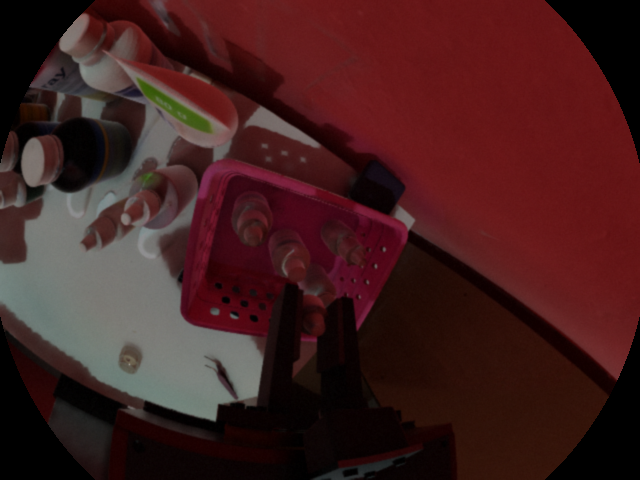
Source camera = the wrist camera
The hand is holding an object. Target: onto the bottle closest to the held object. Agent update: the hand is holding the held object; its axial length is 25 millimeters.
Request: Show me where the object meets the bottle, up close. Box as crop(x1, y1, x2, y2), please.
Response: crop(230, 240, 350, 360)
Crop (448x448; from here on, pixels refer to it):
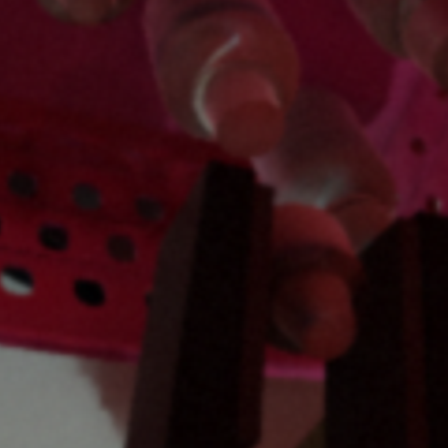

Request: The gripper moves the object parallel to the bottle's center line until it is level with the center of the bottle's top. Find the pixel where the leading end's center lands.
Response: [241, 144]

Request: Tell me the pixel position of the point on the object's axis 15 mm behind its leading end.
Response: [309, 302]

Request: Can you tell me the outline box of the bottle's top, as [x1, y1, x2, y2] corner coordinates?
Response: [216, 98, 285, 159]

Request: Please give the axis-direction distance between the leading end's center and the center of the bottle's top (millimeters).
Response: 34.2

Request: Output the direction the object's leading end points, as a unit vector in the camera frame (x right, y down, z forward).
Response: [-0.26, -0.12, 0.96]

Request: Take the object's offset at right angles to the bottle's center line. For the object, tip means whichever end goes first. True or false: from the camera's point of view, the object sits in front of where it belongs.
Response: False

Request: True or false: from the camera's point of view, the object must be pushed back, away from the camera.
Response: False

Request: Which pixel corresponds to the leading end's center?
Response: [287, 259]

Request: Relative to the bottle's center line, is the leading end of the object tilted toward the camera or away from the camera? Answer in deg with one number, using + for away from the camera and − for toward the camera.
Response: 16

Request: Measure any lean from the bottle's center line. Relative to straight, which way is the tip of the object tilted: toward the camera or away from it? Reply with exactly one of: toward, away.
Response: away

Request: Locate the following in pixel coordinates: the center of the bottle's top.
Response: [250, 129]

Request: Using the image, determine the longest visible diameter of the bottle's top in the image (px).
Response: 71

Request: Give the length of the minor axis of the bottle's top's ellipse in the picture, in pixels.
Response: 59

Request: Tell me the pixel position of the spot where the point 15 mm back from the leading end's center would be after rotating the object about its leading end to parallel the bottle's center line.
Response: [313, 324]
